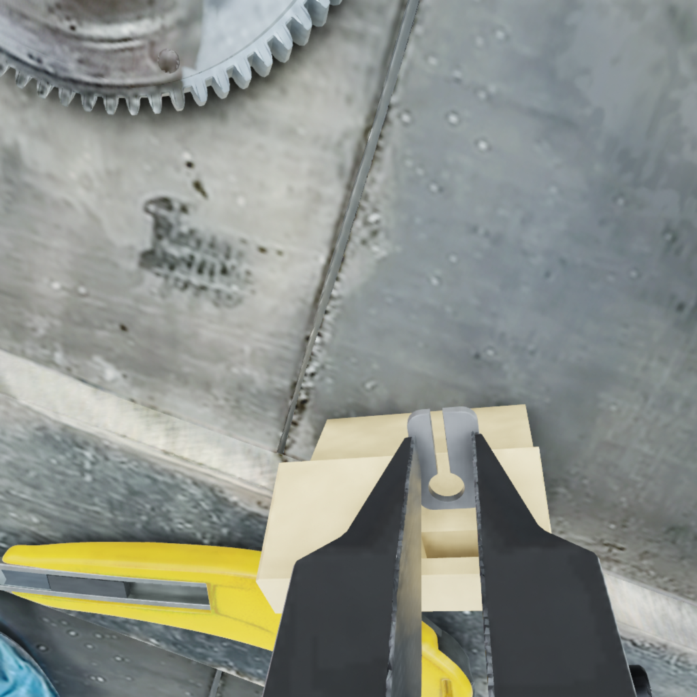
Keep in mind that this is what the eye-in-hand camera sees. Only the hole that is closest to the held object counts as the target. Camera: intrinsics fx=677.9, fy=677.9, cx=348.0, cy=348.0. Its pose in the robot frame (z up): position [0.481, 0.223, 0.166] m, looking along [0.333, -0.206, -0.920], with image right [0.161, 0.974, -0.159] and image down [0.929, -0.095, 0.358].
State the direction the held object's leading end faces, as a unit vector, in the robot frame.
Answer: [1.00, -0.01, -0.09]
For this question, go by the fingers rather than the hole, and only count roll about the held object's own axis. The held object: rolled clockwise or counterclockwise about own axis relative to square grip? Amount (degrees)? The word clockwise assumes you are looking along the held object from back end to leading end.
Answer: Clockwise, 1°
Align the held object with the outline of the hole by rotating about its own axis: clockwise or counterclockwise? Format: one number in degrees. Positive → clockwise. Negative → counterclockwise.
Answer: 1
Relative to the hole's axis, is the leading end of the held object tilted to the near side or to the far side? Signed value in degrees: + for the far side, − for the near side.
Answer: -18
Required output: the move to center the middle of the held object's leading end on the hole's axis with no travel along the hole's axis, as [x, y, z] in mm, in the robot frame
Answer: [0.1, 0.3, 0.3]
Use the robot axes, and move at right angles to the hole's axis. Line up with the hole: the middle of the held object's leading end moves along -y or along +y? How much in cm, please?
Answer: +y, 0.03 cm
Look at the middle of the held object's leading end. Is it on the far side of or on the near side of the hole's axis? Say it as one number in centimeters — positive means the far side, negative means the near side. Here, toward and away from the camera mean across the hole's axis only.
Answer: 0.04
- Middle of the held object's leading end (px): (453, 506)
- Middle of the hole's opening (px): (461, 543)
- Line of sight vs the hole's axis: 31°
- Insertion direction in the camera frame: [0.21, 0.72, 0.66]
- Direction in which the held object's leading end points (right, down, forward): [0.17, 0.90, 0.41]
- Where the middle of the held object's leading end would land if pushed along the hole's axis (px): (459, 542)
